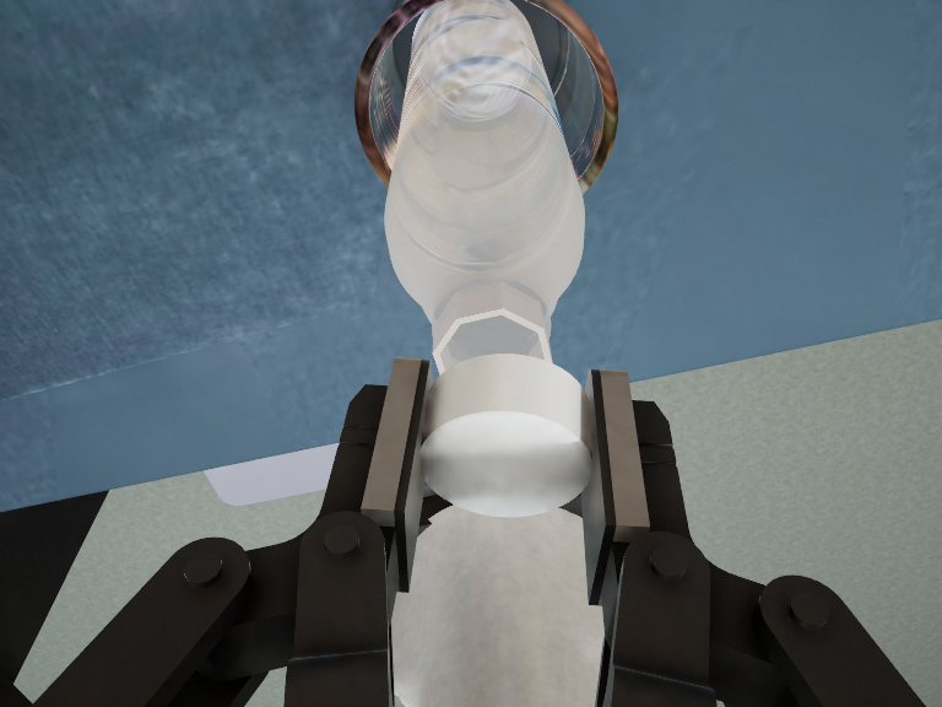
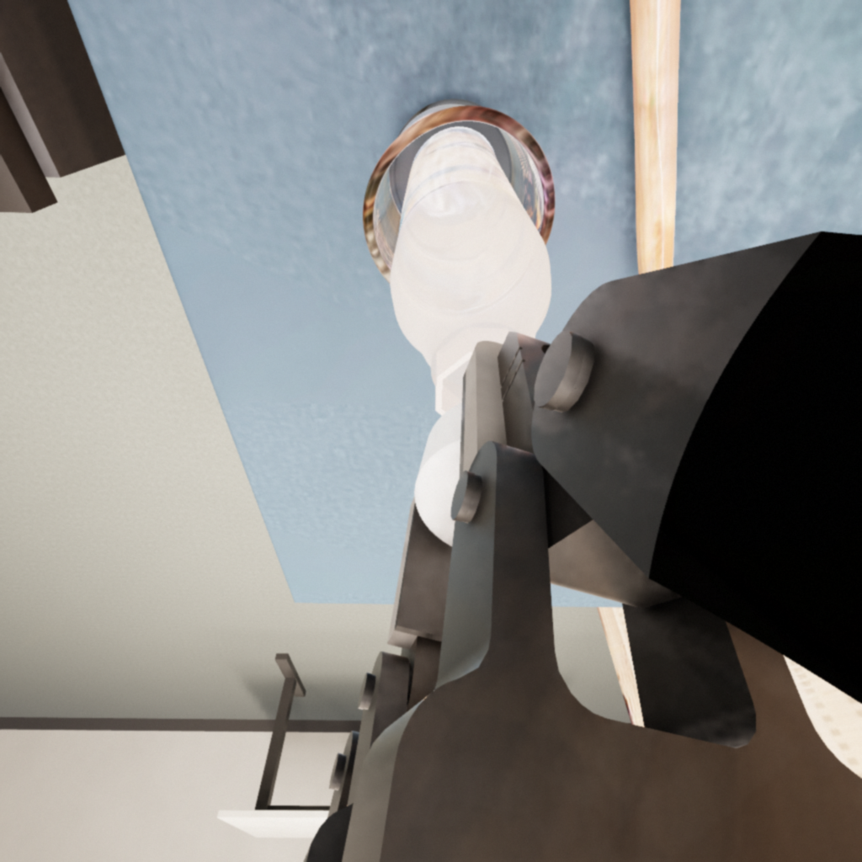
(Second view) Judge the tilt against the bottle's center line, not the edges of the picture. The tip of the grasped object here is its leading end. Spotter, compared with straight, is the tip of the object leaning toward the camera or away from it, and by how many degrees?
Away from the camera, 9°
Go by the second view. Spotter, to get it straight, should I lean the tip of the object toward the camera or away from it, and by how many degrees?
Toward the camera, 9°
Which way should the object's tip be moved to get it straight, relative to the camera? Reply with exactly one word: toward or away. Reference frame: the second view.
toward
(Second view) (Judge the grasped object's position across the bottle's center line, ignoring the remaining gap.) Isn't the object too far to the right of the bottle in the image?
Yes
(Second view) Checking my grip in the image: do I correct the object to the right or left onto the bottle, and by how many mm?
Left, 0.6 mm
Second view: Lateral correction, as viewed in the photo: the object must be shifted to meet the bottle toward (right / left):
Left
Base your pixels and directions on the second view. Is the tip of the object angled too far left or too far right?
Too far right
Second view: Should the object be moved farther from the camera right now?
No
